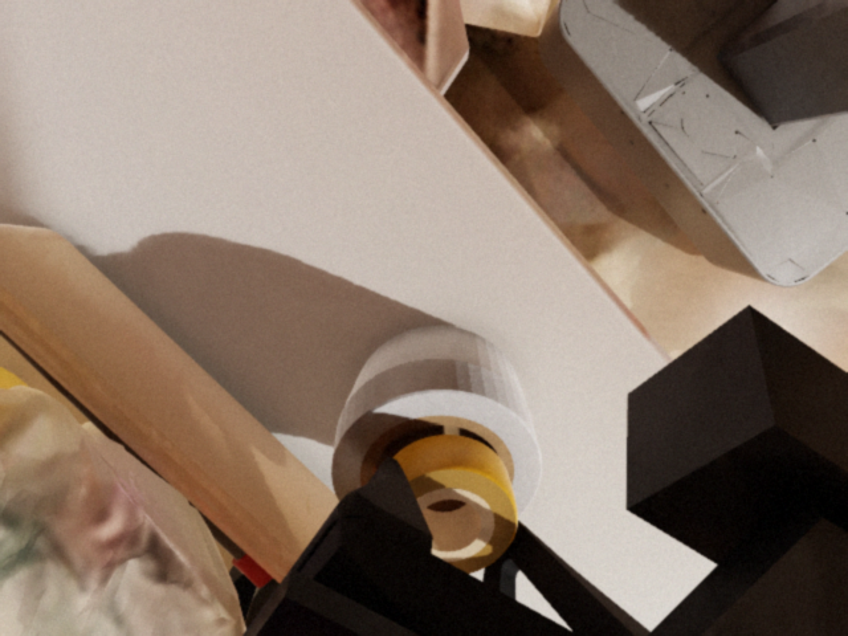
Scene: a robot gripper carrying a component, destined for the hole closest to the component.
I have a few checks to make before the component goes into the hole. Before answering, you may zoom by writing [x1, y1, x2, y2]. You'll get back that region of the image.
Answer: [310, 370, 560, 620]
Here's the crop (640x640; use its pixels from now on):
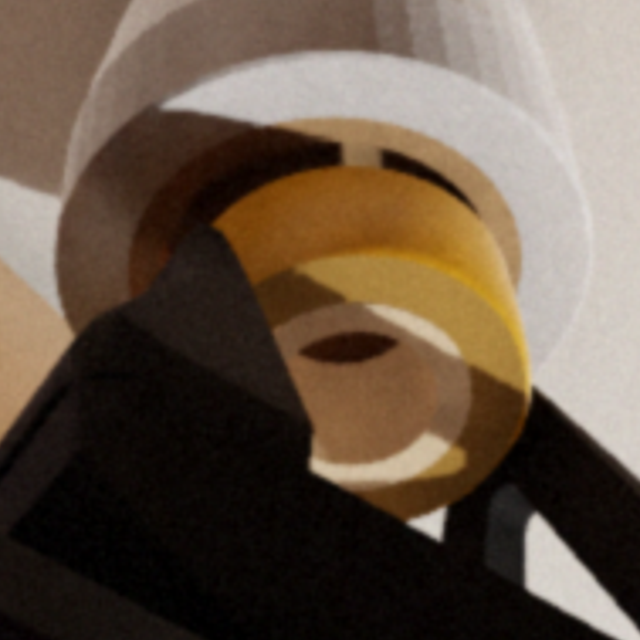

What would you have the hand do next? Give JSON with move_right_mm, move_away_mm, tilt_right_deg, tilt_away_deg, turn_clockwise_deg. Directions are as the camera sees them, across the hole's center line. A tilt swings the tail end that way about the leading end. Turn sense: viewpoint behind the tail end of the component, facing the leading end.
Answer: {"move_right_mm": -2.2, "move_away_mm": 0.0, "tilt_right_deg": -1, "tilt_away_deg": 7, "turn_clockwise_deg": 0}
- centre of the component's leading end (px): [344, 302]
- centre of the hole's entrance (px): [325, 273]
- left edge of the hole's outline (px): [159, 286]
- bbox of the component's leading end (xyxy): [178, 161, 509, 432]
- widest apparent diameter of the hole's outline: 333 px
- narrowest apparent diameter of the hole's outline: 249 px
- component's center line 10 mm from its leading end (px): [349, 352]
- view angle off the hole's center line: 43°
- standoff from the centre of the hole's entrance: 5.5 mm
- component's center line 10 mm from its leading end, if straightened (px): [348, 360]
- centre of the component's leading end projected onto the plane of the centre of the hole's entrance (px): [341, 272]
